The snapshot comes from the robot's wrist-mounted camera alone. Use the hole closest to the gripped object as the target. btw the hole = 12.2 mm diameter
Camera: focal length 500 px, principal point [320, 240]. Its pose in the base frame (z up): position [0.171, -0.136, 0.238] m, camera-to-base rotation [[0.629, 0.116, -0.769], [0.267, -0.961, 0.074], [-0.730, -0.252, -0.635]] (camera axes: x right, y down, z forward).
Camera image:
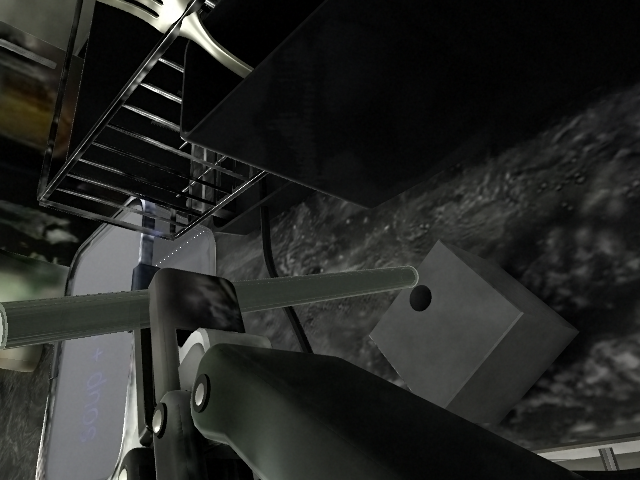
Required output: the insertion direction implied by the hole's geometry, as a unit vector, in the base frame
[0.00, 0.00, -1.00]
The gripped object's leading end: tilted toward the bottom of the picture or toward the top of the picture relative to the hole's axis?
up
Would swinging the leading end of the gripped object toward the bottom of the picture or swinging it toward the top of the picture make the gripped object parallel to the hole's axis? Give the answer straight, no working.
down
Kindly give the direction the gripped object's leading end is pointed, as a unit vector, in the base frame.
[-0.17, 0.24, -0.96]
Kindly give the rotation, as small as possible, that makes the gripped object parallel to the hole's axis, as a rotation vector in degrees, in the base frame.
[-14, -10, 0]
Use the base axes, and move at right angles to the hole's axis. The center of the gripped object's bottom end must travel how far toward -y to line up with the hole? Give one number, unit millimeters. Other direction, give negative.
7.6
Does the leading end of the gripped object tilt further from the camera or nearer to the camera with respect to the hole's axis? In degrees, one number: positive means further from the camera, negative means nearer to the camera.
11
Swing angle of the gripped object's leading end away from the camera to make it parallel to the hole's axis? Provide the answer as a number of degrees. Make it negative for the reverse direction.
-11
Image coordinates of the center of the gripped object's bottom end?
[408, 276]
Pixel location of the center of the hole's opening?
[420, 298]
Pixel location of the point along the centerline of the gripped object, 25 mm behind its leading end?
[376, 280]
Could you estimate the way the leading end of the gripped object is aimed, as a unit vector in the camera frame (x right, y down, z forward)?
[0.66, -0.01, 0.75]
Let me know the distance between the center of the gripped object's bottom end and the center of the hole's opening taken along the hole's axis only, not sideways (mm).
10.6
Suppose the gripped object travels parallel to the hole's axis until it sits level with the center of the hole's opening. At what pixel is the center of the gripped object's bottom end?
[423, 281]
